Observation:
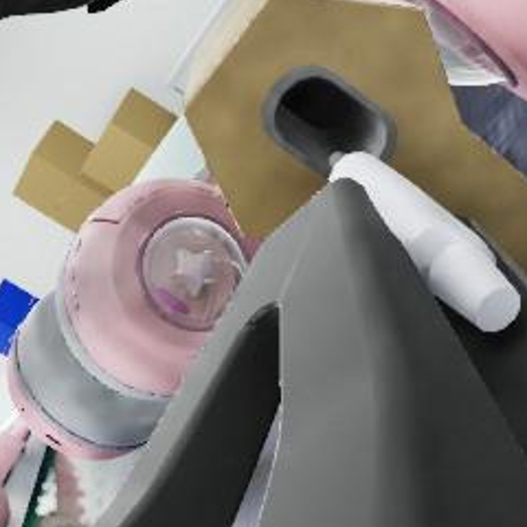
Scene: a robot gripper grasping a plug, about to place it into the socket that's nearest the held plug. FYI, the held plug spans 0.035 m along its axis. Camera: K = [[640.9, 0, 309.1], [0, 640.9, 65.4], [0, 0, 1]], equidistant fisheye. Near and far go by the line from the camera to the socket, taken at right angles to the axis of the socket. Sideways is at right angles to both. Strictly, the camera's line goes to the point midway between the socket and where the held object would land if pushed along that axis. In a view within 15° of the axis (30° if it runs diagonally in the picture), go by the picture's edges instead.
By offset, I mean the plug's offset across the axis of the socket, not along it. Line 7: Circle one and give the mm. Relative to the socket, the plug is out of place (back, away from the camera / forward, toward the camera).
Back, away from the camera, 6 mm
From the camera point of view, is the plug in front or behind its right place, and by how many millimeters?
Behind, 6 mm
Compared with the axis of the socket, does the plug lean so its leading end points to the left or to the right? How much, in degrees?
8 degrees left
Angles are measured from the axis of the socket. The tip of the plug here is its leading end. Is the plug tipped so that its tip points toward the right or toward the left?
Its tip points toward the left.
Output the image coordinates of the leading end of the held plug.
(355,173)
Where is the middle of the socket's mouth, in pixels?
(331,128)
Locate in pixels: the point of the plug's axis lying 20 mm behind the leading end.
(422,237)
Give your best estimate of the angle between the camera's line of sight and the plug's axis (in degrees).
26
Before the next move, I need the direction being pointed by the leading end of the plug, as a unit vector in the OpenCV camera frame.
[-0.25, -0.15, 0.96]
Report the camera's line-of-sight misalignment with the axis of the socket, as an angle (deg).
19
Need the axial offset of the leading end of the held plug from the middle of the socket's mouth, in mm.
3
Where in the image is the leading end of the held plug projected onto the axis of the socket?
(335,135)
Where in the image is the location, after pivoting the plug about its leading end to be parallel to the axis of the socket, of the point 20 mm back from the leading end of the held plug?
(396,248)
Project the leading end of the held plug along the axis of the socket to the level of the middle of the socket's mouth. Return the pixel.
(351,165)
